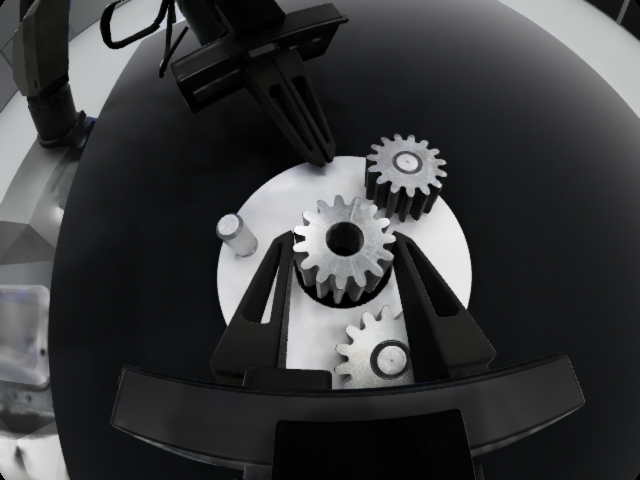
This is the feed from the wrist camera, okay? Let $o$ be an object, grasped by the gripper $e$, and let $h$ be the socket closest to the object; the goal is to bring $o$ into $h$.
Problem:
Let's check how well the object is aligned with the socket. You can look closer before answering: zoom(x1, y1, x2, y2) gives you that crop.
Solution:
zoom(250, 150, 460, 360)
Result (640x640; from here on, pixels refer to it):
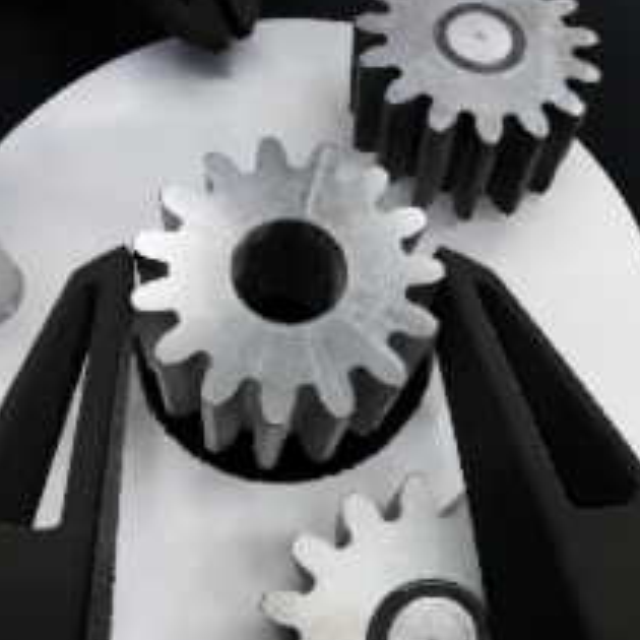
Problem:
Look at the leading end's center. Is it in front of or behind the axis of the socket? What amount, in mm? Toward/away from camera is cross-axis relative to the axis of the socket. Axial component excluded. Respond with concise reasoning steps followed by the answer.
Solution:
Leading end at (278, 338), socket at (283, 332)
Gap along the axis ≈ 3.7 mm
Pushed straight in, it lands at (278, 346)
Its miss has a component of 13.3 px toward the viewer
Scale that way ≈ 5.7 px/mm
Offset = 13.3 / 5.7 = 2.3 mm
Final answer: in front, 2.3 mm
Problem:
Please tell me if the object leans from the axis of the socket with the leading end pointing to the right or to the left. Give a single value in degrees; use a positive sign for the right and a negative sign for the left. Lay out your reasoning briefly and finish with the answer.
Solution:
Leading end at (278, 338)
20 mm back along its center line: (286, 288)
If it were straight, that would be at (273, 288)
The difference has a component of 12.4 px to the right
At about 7.24 px/mm, that's 12.4 / 7.24 = 1.7 mm
Its top leans asin(1.7 / 20) = 5° that way, so its leading end points to the left
Final answer: -5
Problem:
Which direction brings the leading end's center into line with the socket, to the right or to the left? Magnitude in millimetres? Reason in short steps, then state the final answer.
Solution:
Leading end at (278, 338), socket at (283, 332)
Gap along the axis ≈ 3.7 mm
Pushed straight in, it lands at (278, 346)
Its miss has a component of 5.7 px to the left
Scale that way ≈ 6.07 px/mm
Offset = 5.7 / 6.07 = 0.9 mm
Final answer: right, 0.9 mm
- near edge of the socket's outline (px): (295, 482)
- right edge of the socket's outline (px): (433, 319)
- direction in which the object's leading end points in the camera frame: [0.02, 0.42, 0.91]
